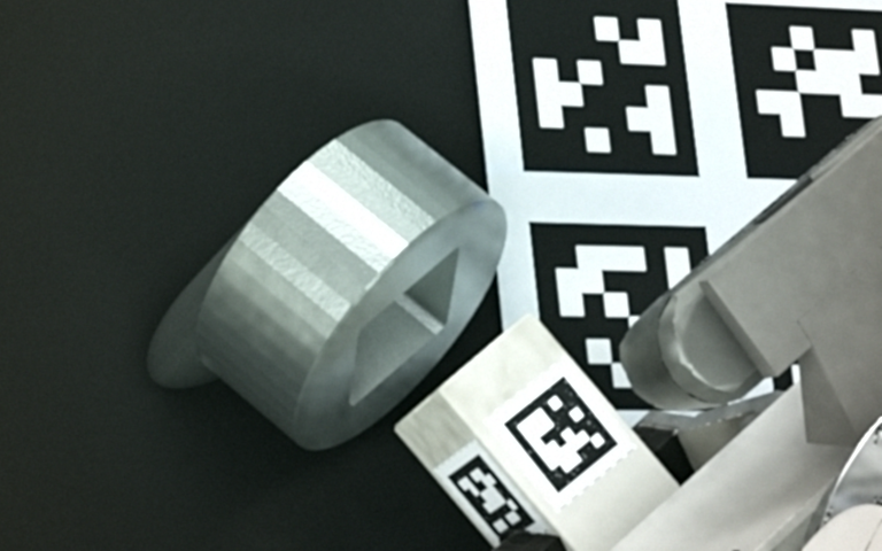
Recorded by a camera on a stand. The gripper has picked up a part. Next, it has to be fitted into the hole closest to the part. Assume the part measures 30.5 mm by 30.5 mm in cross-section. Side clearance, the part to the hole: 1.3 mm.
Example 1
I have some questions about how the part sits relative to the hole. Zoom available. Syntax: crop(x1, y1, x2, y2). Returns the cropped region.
crop(240, 81, 710, 551)
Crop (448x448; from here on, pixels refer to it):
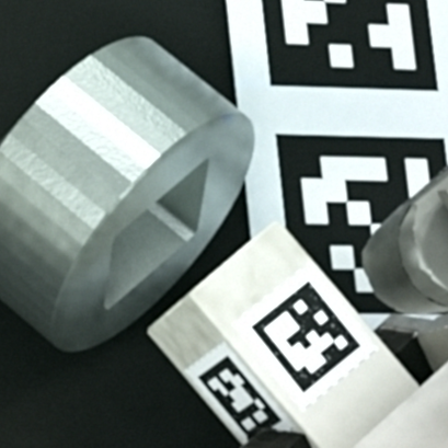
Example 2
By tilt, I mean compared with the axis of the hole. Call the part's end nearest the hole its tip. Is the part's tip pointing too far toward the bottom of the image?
No
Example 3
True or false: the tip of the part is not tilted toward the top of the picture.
False
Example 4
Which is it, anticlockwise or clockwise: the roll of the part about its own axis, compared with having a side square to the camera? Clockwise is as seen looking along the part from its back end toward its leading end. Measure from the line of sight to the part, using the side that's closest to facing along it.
Clockwise
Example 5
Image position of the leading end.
(210, 275)
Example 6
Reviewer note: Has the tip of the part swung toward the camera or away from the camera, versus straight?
The tip has swung 17° toward the camera.
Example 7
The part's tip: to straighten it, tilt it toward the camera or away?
Away, by 17°.
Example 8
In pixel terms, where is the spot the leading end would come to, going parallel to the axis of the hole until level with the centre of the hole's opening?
(151, 226)
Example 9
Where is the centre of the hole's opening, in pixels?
(156, 235)
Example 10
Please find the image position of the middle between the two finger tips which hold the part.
(315, 414)
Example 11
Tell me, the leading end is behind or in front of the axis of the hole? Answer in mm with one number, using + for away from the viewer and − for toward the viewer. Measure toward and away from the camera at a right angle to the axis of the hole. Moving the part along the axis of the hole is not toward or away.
-6.6
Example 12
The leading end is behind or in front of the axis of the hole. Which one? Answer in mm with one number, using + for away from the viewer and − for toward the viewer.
-6.6
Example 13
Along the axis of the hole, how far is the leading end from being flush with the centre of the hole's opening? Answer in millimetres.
18.7 mm
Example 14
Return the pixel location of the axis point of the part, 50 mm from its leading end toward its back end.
(351, 440)
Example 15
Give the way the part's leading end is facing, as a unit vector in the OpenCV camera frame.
[-0.65, -0.76, 0.03]
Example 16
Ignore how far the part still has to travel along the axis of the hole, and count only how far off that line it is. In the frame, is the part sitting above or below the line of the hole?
Above
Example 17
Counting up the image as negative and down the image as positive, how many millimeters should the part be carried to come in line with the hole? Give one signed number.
+0.9 mm
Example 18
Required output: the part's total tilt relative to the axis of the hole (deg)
20 deg
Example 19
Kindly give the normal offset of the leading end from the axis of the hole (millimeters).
6.7 mm
